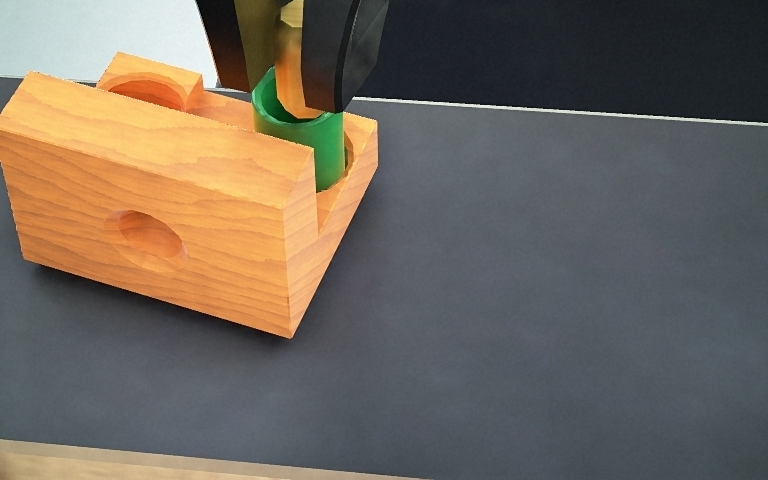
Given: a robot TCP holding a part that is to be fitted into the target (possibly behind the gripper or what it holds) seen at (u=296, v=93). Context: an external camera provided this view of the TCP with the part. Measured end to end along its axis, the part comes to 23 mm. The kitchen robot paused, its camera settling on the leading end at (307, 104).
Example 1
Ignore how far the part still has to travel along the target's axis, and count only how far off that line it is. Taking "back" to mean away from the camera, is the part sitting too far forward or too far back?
too far forward
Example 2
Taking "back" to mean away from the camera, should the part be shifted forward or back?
back
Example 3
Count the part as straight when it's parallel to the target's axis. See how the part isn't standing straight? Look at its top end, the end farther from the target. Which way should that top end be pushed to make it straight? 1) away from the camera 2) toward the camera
2
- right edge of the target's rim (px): (335, 90)
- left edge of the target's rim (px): (257, 95)
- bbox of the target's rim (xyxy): [257, 65, 335, 121]
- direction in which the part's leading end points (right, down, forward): [0.02, 0.69, 0.72]
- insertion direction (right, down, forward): [0.01, 0.63, 0.77]
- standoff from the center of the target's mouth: 2.5 mm
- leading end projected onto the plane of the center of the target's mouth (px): (307, 113)
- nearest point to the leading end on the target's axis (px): (295, 84)
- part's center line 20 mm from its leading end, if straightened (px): (303, 31)
